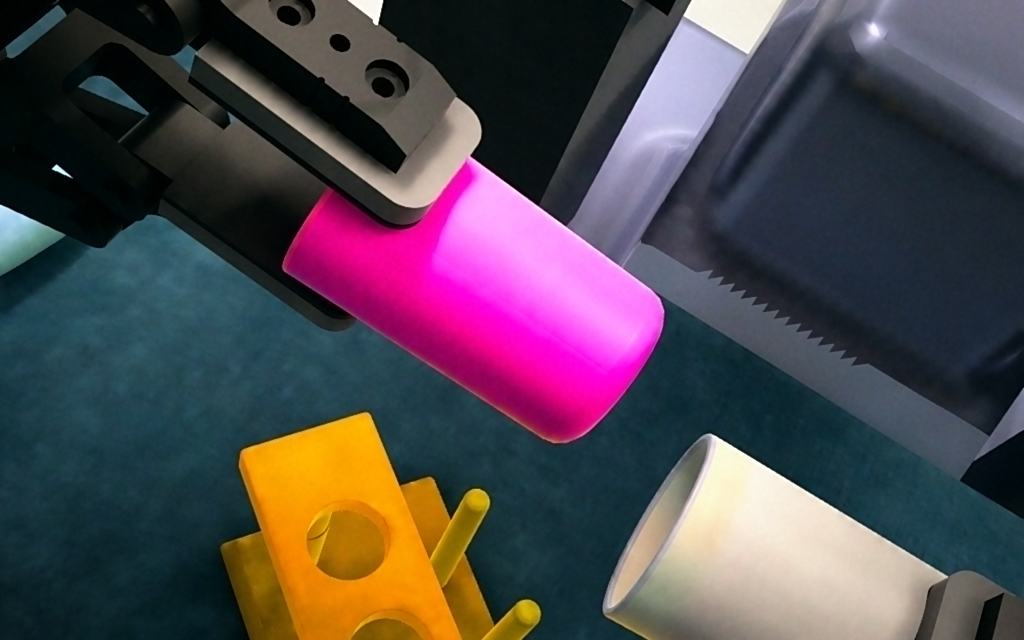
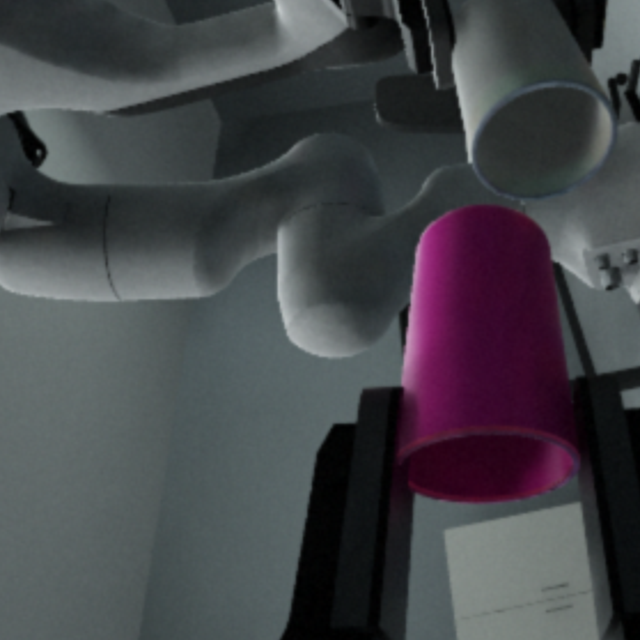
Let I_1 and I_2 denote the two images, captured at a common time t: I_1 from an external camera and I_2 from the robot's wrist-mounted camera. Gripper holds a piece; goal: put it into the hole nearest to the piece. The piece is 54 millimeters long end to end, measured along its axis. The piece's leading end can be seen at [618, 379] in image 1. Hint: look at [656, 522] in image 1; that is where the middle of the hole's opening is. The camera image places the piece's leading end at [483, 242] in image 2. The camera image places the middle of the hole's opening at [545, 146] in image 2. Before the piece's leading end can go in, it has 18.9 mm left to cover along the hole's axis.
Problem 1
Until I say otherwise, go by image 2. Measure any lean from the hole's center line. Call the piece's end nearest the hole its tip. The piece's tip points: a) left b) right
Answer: b
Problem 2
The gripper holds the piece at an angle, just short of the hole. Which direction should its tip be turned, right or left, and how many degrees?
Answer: Left, 9 degrees
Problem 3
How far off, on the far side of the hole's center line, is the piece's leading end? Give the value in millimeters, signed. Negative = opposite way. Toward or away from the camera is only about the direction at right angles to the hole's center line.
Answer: 4.9
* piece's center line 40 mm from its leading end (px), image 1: [420, 232]
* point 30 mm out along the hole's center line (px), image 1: [507, 431]
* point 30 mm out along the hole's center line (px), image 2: [579, 237]
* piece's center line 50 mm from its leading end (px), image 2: [490, 456]
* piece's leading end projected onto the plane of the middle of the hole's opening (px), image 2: [470, 186]
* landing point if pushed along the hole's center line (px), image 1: [718, 439]
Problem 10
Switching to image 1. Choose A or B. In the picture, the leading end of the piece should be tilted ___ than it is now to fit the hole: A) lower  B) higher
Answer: B
